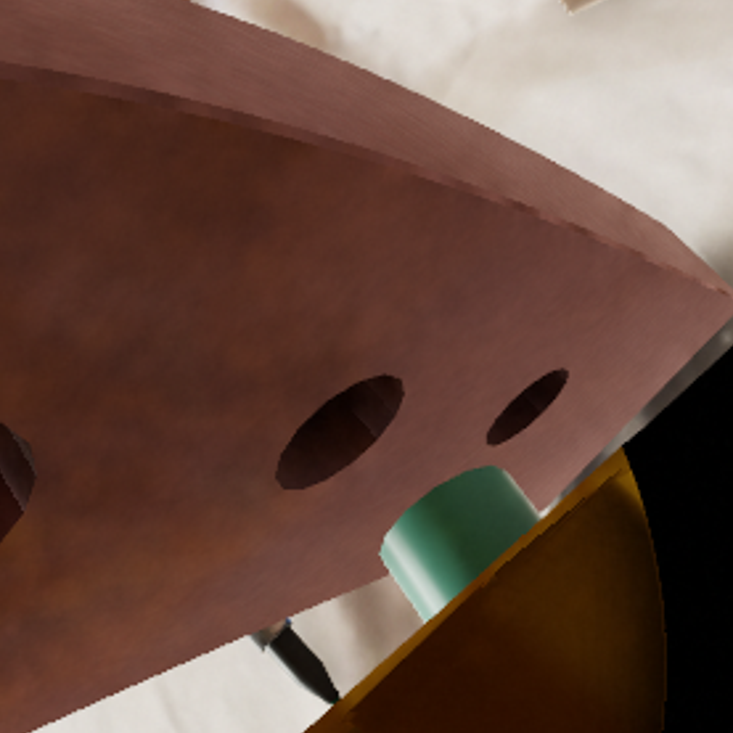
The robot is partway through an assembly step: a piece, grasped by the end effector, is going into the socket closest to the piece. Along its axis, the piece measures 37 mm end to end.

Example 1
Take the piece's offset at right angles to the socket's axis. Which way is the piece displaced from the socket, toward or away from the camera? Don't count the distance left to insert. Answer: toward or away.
toward

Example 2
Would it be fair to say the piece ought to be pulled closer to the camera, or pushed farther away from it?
pushed

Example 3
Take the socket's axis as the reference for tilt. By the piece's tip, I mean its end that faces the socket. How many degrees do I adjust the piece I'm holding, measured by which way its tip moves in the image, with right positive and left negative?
-5°

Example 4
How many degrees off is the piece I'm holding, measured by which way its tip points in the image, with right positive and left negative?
5°

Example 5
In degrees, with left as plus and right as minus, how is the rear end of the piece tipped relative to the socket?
+5°

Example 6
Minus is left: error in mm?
2 mm

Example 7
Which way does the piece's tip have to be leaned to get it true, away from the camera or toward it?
Toward

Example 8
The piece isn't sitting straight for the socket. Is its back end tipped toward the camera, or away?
Toward
